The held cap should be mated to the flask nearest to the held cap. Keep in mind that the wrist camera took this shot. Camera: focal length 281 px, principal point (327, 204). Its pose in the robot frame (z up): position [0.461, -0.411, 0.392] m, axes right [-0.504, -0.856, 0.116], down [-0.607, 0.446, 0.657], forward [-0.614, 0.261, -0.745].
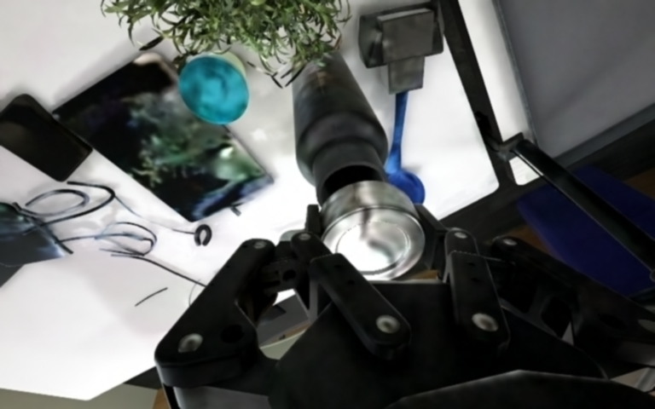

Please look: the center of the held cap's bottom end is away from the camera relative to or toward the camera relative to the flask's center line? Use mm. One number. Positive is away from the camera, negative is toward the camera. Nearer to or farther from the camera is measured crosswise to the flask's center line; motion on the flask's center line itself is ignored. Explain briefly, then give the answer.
Leading end at (365, 221), flask at (353, 192)
Gap along the axis ≈ 26.8 mm
Pushed straight on, it lands at (356, 192)
Its miss has a component of 1.4 px away from the camera
Scale that way ≈ 1.16 px/mm
Offset = 1.4 / 1.16 = 1.2 mm
Answer: +1.2
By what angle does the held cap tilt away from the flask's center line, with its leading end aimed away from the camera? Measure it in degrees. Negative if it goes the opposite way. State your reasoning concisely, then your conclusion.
If it were straight, the held cap would be seen about 47° from end-on
It's seen about 40° from end-on
Its rear end leans 47 - 40 = 7° toward the camera, so its leading end points away from the camera
Answer: +7
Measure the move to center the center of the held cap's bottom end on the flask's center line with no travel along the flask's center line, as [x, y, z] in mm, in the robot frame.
[1.7, 1.7, 0.0]
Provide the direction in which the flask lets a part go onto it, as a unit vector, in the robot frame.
[0.00, 0.00, -1.00]
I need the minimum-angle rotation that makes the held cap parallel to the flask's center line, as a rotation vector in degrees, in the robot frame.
[0, -7, 0]
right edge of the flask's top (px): (389, 181)
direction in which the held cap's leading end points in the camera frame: [-0.05, -0.58, 0.81]
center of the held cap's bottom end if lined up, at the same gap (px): (361, 221)
